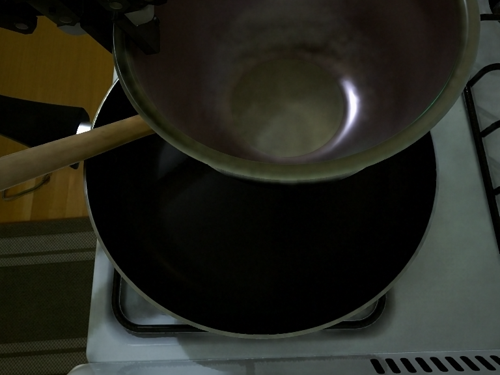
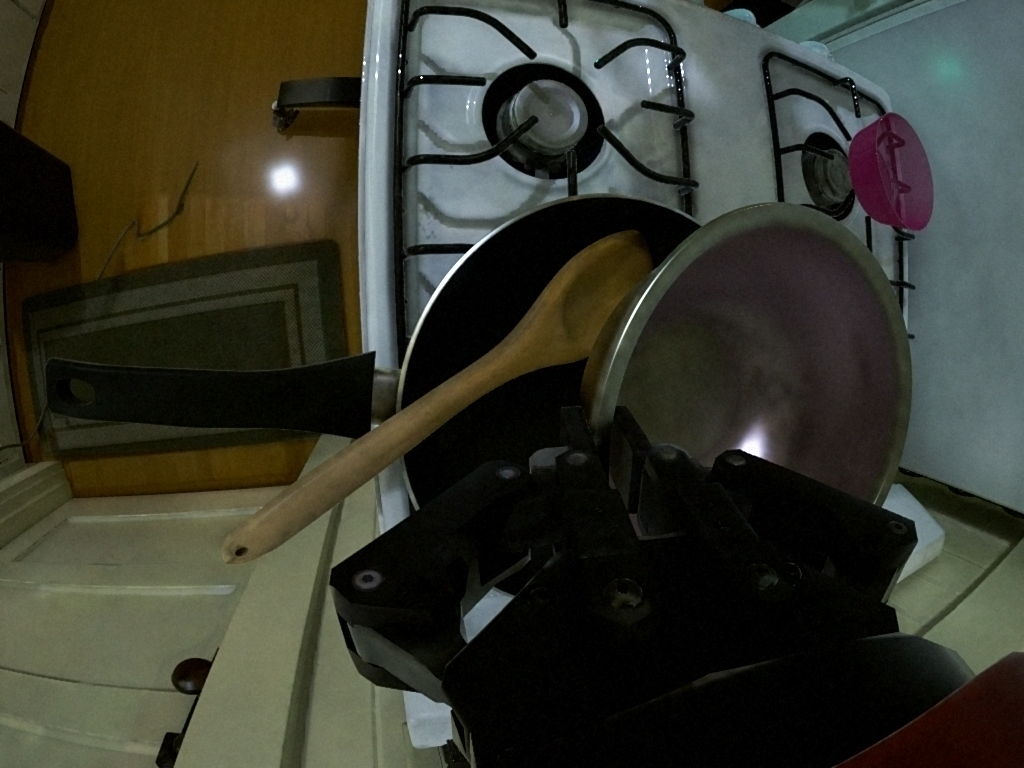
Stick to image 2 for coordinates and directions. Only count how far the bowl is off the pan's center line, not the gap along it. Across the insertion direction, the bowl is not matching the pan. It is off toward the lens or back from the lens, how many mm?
Back from the lens, 9.6 mm.
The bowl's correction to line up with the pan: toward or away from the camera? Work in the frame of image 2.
Toward
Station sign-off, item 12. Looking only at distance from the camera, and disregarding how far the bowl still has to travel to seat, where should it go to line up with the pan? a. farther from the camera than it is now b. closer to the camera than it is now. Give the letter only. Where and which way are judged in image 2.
b
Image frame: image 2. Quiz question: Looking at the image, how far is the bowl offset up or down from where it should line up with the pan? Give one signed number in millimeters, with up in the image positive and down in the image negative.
+24.1 mm
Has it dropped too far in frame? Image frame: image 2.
No
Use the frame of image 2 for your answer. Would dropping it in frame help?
Yes
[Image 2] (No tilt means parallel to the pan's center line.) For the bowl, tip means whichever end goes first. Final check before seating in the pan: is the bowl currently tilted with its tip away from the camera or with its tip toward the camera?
It is tilted with its tip 3.0° away from the camera.
